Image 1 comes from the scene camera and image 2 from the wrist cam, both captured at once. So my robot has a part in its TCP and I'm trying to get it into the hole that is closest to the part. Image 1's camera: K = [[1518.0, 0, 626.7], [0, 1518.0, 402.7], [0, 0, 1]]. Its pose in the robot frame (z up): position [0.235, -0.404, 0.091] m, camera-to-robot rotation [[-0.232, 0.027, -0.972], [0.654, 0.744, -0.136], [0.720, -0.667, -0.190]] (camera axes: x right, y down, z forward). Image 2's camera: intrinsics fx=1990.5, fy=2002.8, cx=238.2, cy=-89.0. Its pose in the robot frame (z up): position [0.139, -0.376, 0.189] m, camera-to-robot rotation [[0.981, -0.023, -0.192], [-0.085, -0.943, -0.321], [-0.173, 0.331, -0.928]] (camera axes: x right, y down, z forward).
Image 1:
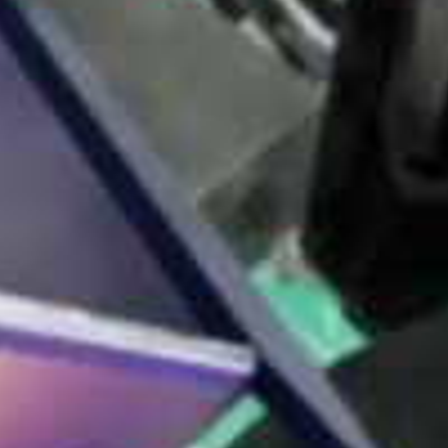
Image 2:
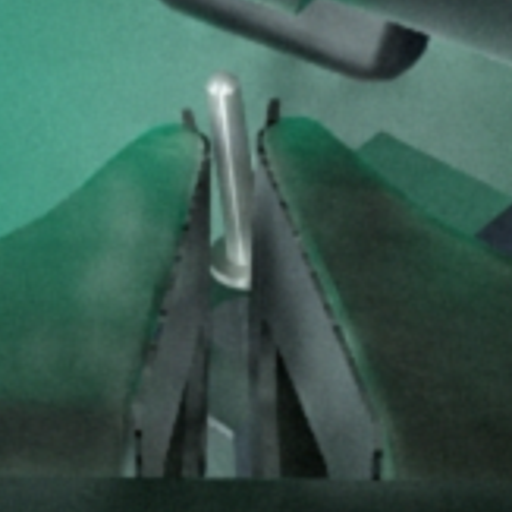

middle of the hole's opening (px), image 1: (261,205)
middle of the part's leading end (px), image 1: (281,244)
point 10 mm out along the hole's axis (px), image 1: (340,269)
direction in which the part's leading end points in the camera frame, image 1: [-0.80, -0.57, 0.19]
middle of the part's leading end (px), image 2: (249,274)
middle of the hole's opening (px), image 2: (248,324)
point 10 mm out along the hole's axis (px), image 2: (242,225)
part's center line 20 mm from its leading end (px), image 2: (220,70)
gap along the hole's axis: 3.8 mm
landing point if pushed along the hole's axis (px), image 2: (251,310)
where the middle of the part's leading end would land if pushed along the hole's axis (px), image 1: (251,220)
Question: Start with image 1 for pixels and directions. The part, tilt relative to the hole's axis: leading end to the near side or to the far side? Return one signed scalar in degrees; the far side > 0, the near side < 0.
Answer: -3
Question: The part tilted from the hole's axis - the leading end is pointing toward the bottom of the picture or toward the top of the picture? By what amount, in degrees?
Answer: down, 3 deg
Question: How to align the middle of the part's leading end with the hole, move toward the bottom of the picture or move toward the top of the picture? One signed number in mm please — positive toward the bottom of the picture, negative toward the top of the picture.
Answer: -1.6
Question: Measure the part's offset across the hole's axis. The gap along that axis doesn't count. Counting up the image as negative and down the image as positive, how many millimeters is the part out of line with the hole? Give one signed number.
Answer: +1.6 mm
